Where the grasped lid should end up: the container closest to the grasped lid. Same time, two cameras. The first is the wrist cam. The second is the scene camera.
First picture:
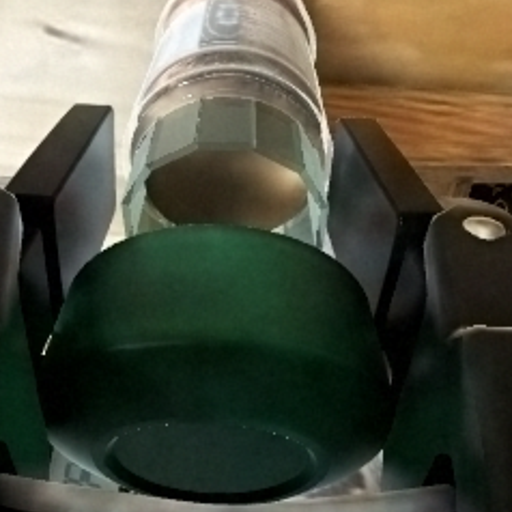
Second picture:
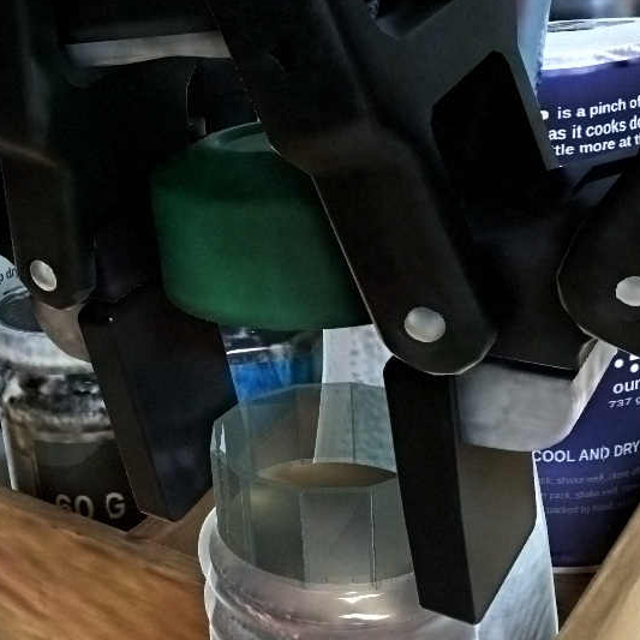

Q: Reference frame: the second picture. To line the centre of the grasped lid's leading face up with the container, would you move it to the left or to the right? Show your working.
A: Leading end at (312, 277), container at (329, 431)
Gap along the axis ≈ 24.3 mm
Pushed straight on, it lands at (321, 439)
Its miss has a component of 7.7 px to the left
Scale that way ≈ 7.18 px/mm
Offset = 7.7 / 7.18 = 1.1 mm
Answer: Right
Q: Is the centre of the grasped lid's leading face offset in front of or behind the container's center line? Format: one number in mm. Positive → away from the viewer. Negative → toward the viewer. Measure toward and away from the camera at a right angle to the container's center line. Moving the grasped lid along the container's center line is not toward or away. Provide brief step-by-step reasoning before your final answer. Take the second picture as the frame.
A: The second picture: leading end at (312, 277), container at (329, 431)
The first picture: leading end at (217, 334), container at (224, 227)
Let g be the gap along the axis, d the offset away from the second picture's camera, and s the offset to the right in the second picture
s ≈ -1.1 mm
In the second picture it looks 20.5 mm out along the axis: 0.89 g + 0.46 d = 20.5
In the first picture it looks -0.3 mm across the axis (right is positive): 0.51 d - 0.86 s = -0.3
Solving: g = 24.3 mm, d = -2.4 mm
Answer: -2.4
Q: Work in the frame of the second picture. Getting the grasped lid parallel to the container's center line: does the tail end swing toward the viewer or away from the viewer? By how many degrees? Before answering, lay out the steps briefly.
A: Leading end at (312, 277)
10 mm back along its center line: (309, 204)
If it were straight, that would be at (308, 204)
The difference has a component of 0.1 px away from the viewer
At about 1.89 px/mm, that's 0.1 / 1.89 = 0.1 mm
Its tail end leans asin(0.1 / 10) = 1° that way, so its leading end points toward the viewer
Answer: Toward, 1°
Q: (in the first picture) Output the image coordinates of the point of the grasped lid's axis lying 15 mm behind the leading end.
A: (212, 435)
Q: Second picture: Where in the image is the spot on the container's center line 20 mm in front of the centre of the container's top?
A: (322, 300)
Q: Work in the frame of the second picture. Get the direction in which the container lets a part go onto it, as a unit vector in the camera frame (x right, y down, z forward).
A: [0.12, 0.94, 0.31]
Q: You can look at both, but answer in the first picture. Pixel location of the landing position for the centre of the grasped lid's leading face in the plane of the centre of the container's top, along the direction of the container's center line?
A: (223, 215)
